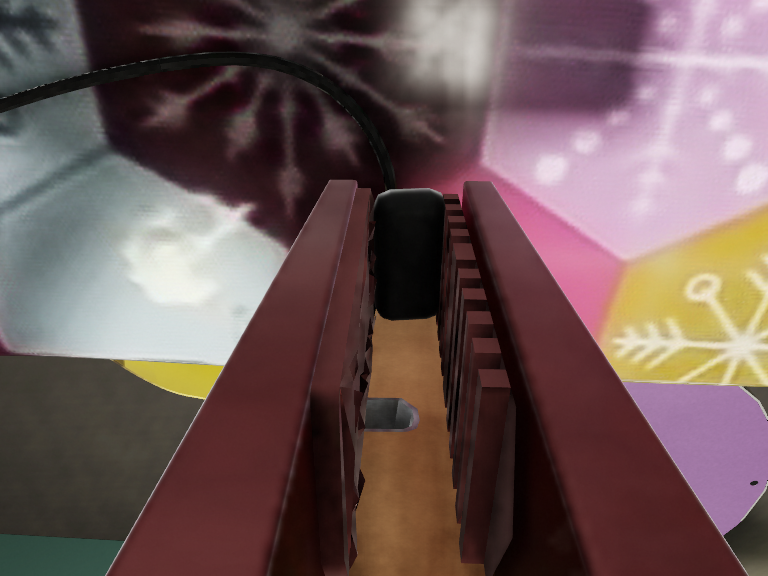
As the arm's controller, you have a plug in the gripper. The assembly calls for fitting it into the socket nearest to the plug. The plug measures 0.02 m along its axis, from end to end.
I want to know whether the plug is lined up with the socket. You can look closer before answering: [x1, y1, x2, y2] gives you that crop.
[210, 150, 540, 480]
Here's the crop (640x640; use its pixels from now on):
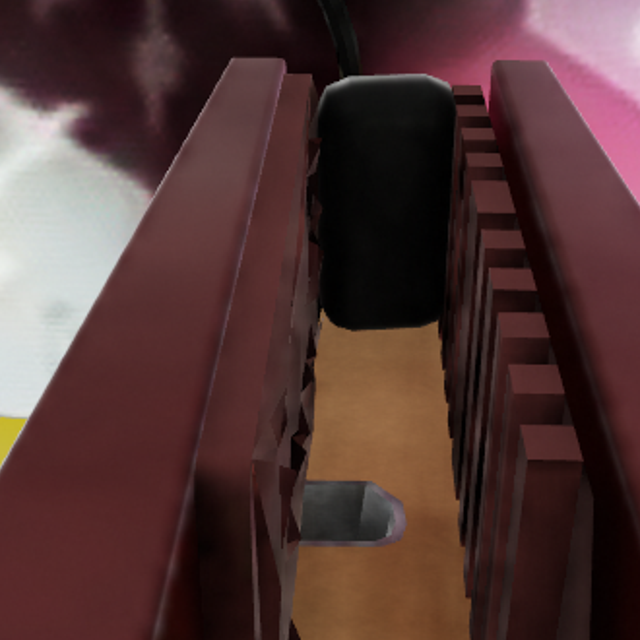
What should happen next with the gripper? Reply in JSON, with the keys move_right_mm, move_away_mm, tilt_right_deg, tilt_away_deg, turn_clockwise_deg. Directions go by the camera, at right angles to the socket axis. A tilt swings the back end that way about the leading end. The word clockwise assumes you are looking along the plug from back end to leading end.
{"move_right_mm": -1.7, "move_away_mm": -0.3, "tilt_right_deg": 6, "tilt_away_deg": 1, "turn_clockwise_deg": 0}
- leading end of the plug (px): (382,319)
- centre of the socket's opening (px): (334,512)
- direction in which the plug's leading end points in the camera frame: [0.00, 0.85, 0.52]
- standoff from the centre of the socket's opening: 20.9 mm
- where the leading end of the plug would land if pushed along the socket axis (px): (353,512)
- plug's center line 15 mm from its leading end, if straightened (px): (409,145)
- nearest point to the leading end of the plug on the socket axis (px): (361,318)
